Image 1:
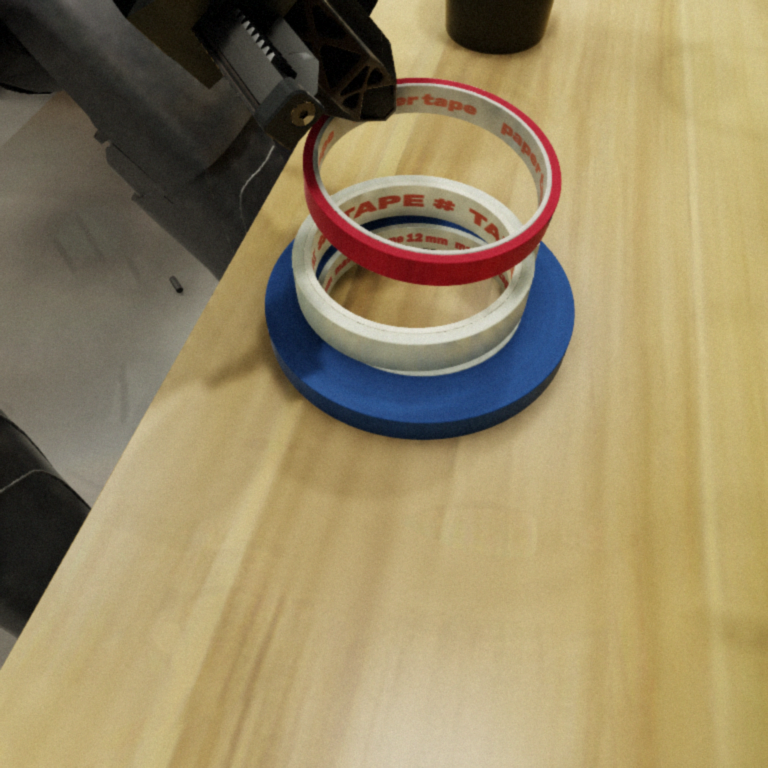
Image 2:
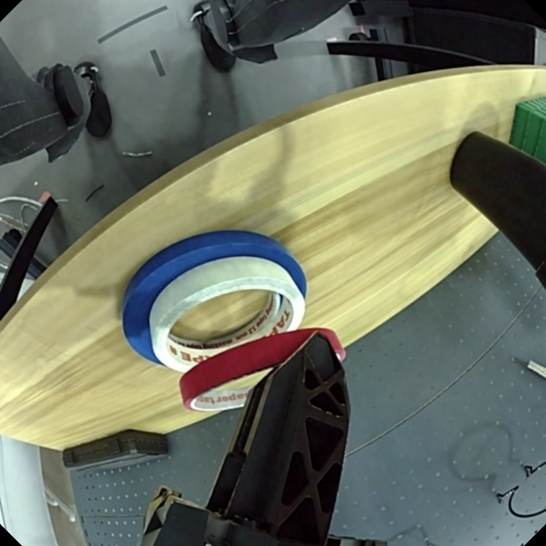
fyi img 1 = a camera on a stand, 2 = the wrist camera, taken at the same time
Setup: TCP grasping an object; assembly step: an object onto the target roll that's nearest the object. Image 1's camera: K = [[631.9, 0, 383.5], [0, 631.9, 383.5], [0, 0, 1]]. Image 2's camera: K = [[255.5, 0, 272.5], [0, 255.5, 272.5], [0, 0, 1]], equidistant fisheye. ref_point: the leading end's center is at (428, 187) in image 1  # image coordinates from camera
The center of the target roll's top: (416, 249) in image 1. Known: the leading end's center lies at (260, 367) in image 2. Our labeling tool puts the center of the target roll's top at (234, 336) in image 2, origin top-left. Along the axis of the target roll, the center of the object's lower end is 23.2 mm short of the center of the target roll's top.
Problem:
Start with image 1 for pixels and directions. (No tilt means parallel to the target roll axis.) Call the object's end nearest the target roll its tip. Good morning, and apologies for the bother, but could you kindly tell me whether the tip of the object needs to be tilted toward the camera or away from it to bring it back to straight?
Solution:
Toward
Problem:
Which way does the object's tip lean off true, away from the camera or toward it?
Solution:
Away
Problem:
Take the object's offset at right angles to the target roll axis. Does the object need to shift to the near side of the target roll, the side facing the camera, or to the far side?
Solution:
near
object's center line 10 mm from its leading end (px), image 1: (432, 164)
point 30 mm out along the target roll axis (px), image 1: (420, 180)
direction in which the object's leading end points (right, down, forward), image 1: [-0.07, 0.48, 0.87]
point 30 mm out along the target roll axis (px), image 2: (253, 383)
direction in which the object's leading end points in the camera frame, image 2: [-0.33, -0.76, 0.56]
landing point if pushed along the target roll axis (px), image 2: (245, 333)
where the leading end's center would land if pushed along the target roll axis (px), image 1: (425, 238)
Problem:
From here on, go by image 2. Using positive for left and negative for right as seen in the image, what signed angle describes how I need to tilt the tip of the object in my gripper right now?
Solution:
4°
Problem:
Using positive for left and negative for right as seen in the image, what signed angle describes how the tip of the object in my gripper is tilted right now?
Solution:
-4°
